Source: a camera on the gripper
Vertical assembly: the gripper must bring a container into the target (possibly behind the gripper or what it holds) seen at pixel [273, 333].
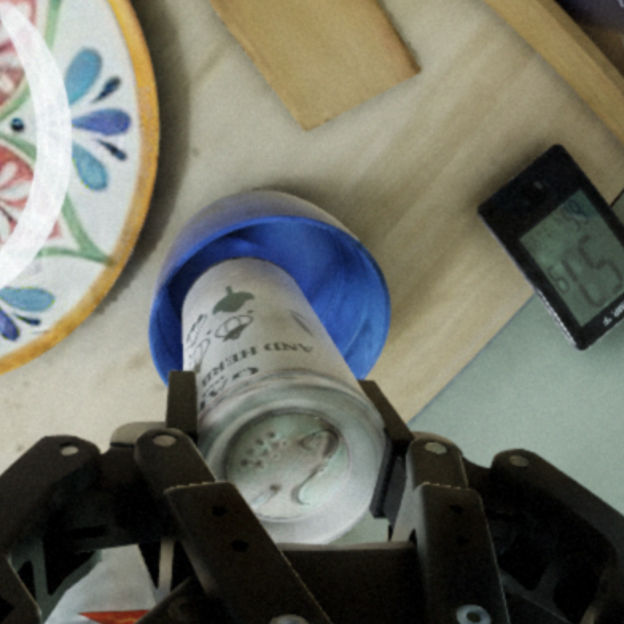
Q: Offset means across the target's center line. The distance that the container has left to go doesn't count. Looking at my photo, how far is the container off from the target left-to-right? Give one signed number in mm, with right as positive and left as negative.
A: -9 mm
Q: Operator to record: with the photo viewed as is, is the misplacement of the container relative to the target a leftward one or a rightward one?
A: Leftward
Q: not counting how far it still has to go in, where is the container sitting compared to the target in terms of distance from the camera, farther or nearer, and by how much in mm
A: nearer, 22 mm
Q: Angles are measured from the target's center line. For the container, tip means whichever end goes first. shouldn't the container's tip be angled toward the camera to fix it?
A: yes
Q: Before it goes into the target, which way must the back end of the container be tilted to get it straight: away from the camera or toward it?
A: The back end must be tilted 11° away from the camera.
